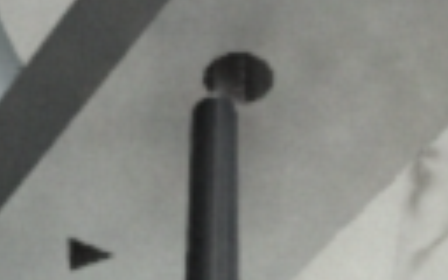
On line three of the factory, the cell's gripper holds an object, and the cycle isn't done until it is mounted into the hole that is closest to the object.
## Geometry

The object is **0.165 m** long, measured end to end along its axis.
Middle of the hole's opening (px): (238, 78)
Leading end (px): (214, 116)
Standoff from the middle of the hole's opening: 0.76 cm
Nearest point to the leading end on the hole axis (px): (238, 113)
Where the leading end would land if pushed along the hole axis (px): (214, 81)
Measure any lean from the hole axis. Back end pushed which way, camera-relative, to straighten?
Away from the camera.
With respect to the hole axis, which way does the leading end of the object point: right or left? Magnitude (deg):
0°
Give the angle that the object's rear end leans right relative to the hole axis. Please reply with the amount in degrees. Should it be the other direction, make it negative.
0
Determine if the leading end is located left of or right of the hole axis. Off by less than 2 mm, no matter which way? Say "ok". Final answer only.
Left
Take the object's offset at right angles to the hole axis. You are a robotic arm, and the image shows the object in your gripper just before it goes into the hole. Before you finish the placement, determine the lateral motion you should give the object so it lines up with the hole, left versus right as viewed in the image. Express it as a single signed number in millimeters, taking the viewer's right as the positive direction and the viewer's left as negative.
+3.7 mm
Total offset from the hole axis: 0.37 cm
